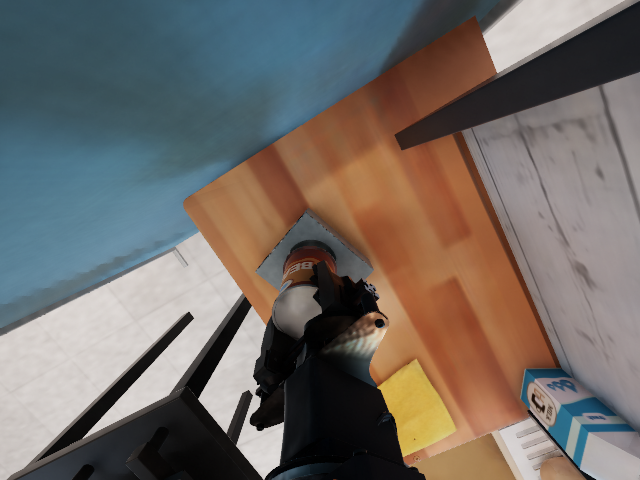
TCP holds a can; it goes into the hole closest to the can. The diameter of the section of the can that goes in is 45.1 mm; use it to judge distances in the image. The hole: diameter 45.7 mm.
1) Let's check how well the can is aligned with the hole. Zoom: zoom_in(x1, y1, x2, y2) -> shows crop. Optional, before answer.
zoom_in(240, 190, 370, 320)
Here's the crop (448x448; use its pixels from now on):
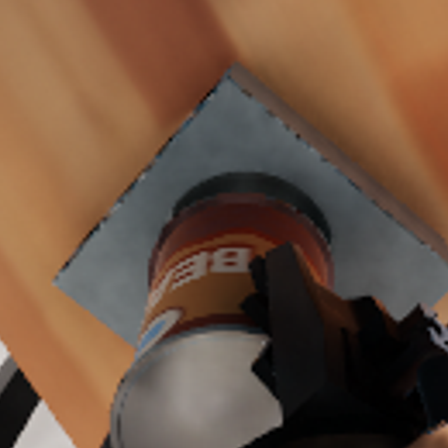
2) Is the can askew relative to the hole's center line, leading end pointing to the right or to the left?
left
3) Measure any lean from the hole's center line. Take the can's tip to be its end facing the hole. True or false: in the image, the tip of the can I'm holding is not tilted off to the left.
False
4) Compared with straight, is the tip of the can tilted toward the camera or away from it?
The tip is tilted 9° toward the camera.
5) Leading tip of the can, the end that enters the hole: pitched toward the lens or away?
Toward the lens
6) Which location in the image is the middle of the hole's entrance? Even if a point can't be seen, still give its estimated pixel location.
[246, 257]
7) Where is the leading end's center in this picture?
[241, 275]
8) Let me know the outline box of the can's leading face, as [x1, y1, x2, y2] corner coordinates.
[149, 192, 333, 352]
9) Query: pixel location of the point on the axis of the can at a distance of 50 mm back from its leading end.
[232, 407]
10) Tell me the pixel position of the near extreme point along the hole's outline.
[261, 172]
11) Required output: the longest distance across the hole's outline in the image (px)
178 px
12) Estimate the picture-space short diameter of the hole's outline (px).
167 px
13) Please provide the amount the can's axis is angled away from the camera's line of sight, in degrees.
30 degrees
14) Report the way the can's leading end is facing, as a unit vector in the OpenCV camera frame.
[0.00, -0.40, 0.91]
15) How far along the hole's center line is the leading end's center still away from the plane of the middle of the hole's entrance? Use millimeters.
Can't tell exactly at this size: about 3 to 27 mm. A closer look would settle it.
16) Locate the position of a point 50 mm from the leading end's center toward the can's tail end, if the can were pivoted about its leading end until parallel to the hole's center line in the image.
[224, 368]
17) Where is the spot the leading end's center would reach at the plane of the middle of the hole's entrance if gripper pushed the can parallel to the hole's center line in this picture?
[244, 258]
